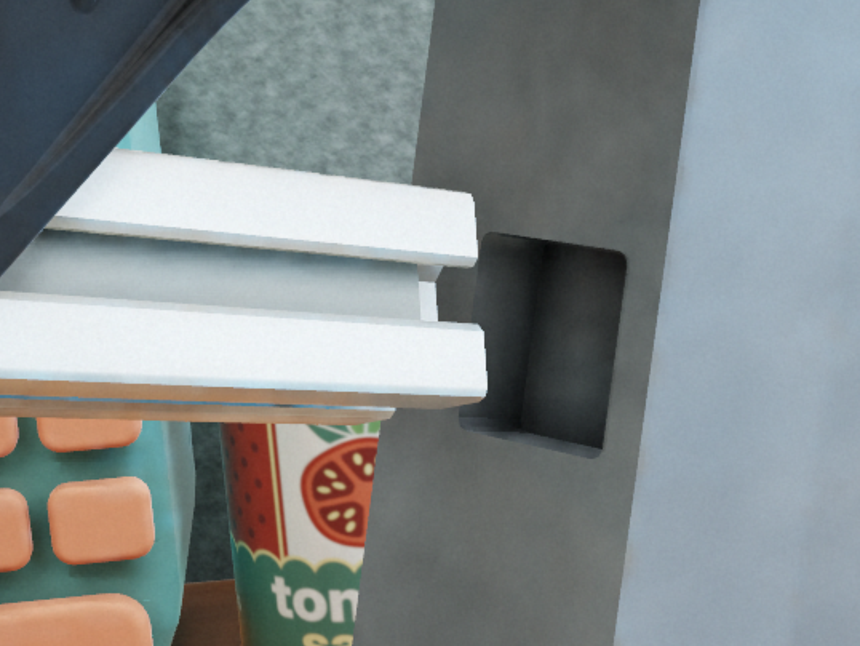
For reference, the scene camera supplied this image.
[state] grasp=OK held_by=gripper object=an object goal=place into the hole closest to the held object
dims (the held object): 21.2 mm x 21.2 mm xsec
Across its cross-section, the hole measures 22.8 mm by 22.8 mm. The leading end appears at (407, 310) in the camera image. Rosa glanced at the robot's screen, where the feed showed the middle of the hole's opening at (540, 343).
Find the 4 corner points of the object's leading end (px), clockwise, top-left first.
(332, 226), (472, 189), (488, 400), (345, 427)
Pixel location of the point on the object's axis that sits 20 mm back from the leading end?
(251, 299)
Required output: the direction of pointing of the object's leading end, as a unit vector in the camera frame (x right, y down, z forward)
[0.62, 0.04, 0.78]
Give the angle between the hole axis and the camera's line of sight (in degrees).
44.7
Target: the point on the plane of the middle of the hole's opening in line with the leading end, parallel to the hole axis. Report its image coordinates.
(574, 324)
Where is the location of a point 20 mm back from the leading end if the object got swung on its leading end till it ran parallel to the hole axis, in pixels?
(251, 297)
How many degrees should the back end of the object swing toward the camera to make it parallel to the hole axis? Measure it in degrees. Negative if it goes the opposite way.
-0.1
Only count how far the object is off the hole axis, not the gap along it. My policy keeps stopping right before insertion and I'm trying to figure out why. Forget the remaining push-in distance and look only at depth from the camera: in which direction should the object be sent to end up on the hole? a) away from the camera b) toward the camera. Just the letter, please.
a
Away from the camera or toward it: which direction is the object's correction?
Away from the camera.
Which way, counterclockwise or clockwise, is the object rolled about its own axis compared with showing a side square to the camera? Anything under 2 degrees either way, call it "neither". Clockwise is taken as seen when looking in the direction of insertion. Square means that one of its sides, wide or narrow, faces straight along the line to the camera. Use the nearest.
counterclockwise
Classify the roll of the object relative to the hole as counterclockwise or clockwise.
counterclockwise
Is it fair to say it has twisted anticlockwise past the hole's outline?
Yes
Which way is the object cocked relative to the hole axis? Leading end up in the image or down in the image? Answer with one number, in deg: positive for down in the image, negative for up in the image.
-0.5
